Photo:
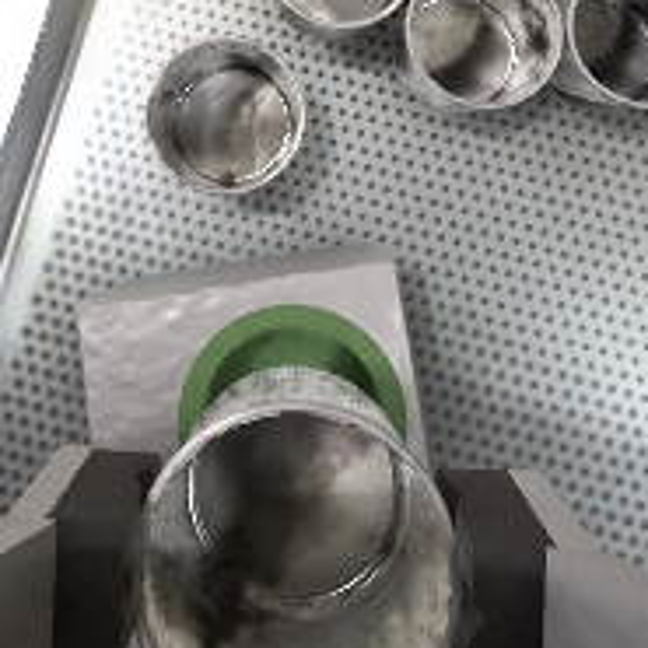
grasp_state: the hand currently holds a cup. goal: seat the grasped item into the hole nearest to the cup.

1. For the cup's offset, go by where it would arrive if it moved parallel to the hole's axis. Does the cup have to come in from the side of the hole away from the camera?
No
